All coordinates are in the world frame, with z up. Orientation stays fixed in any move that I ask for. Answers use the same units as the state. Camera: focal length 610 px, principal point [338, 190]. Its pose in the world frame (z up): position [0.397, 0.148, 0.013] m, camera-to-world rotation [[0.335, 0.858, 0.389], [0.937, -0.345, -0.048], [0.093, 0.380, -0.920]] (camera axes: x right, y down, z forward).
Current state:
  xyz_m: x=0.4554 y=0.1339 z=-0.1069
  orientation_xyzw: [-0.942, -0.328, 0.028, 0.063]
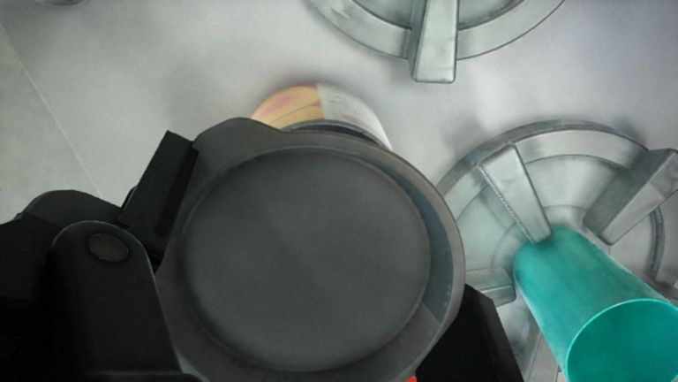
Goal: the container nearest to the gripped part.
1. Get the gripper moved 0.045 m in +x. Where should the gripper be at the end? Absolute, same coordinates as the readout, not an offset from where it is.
x=0.5004 y=0.1339 z=-0.1069

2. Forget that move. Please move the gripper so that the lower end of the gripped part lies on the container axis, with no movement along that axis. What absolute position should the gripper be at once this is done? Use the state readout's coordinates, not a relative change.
x=0.4789 y=0.1346 z=-0.1069
